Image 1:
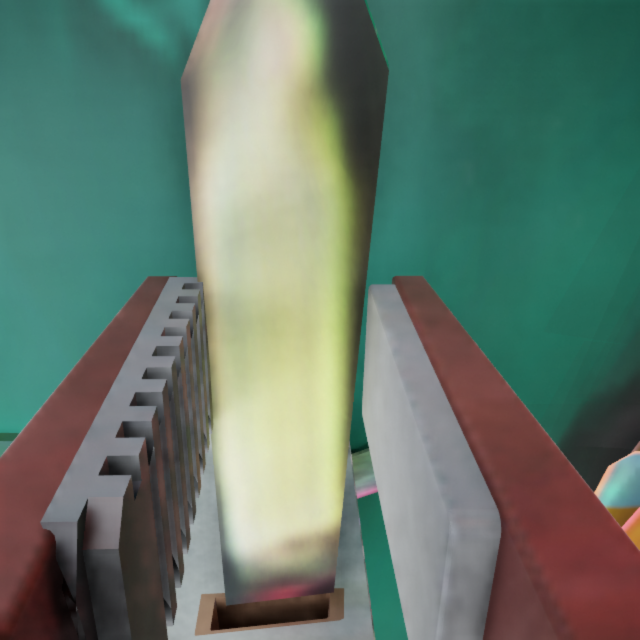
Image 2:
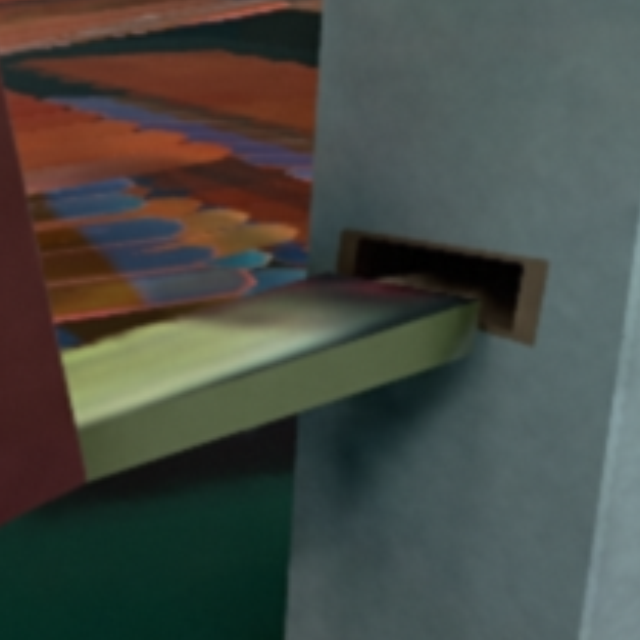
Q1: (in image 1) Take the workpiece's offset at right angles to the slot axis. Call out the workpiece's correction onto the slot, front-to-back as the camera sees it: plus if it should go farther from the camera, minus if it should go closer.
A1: -2.6 mm
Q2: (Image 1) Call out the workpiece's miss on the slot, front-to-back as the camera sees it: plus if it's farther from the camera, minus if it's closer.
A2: +2.6 mm
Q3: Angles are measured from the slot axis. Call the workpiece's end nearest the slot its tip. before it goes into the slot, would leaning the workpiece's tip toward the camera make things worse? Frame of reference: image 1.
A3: yes
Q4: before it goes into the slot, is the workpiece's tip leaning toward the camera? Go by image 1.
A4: yes
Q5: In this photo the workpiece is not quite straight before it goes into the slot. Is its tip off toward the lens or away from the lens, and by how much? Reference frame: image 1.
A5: Toward the lens, 7°
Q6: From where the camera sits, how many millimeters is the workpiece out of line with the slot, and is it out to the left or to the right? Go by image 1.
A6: 1.6 mm, to the right
